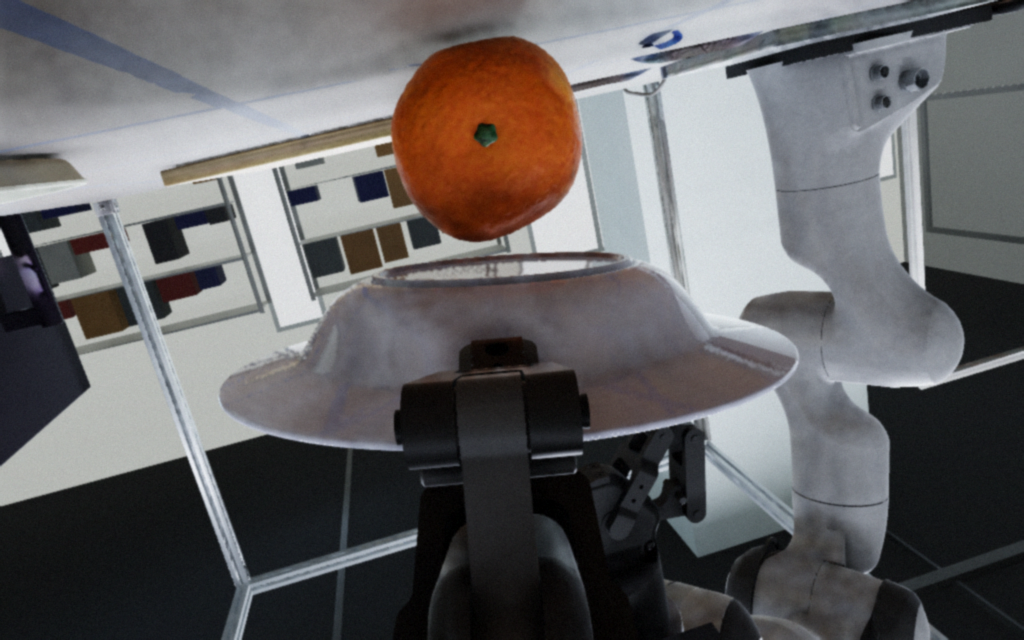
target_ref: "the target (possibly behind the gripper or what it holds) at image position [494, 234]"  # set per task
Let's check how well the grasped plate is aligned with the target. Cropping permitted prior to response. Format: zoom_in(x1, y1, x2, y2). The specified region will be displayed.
zoom_in(300, 70, 680, 450)
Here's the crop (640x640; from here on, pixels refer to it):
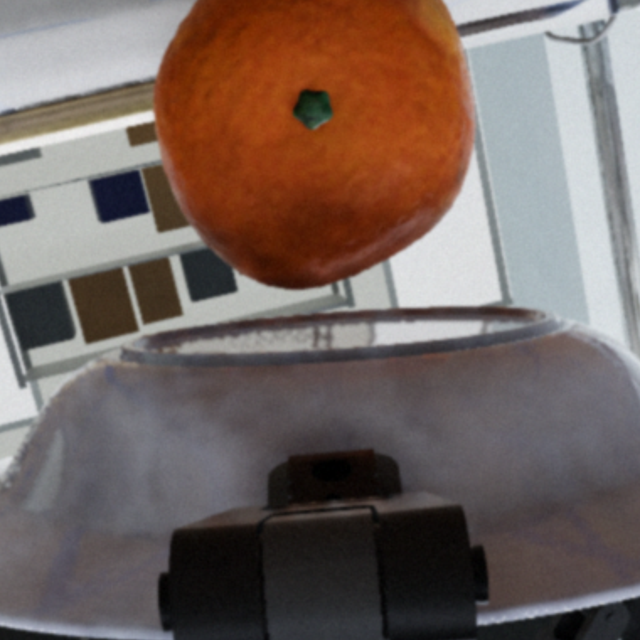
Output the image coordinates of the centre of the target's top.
(328, 276)
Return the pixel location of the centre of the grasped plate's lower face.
(340, 326)
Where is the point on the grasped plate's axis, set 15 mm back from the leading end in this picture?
(344, 388)
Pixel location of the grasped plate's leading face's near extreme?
(348, 348)
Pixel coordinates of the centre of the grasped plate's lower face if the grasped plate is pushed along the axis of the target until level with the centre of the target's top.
(329, 279)
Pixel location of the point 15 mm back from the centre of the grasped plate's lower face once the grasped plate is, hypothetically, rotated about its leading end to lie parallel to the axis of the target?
(353, 386)
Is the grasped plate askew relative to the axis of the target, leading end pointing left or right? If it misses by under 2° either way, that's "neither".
right
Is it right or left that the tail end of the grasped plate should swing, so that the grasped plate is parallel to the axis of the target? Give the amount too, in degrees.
8.3° right
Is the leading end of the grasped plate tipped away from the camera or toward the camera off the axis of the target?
away
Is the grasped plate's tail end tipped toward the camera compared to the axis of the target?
yes
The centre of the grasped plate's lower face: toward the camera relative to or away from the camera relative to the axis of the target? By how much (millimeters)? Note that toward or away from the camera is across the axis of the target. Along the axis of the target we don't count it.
Unclear from this view: somewhere between 8.0 mm toward and 5.0 mm away. A closer look or another angle would help.
